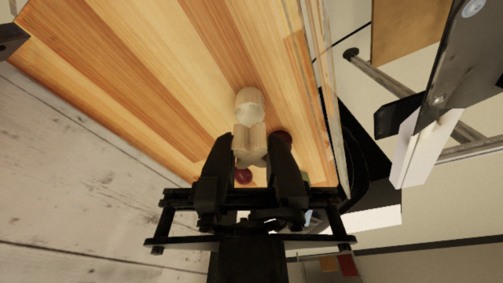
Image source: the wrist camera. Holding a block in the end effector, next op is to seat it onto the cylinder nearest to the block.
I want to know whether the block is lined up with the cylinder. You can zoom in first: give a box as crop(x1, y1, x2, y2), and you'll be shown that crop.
crop(190, 90, 290, 190)
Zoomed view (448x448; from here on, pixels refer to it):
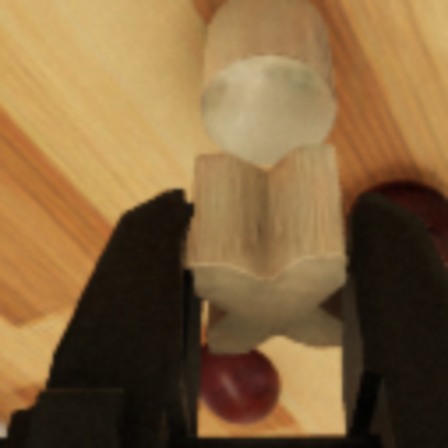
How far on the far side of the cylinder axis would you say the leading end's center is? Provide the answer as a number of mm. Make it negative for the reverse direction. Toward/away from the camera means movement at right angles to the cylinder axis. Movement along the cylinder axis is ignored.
-1.6
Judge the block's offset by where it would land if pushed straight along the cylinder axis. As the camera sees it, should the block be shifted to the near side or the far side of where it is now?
the far side
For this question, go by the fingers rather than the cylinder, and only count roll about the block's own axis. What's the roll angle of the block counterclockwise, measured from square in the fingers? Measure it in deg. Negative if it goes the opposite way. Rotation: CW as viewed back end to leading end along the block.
7
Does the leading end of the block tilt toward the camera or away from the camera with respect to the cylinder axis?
Toward
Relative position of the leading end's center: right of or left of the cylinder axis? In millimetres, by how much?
Right, 0.3 mm
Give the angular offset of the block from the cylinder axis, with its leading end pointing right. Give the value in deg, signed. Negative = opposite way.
0
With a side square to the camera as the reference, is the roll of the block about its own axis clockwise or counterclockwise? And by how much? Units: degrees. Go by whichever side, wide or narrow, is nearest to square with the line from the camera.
Counterclockwise, 6°
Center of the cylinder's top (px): (268, 113)
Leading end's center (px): (271, 199)
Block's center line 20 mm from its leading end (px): (272, 288)
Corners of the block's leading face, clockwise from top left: (192, 153), (335, 141), (340, 239), (216, 248)
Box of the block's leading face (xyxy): [192, 141, 340, 248]
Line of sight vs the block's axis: 46°
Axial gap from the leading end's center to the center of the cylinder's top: 28.9 mm
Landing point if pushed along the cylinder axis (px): (270, 107)
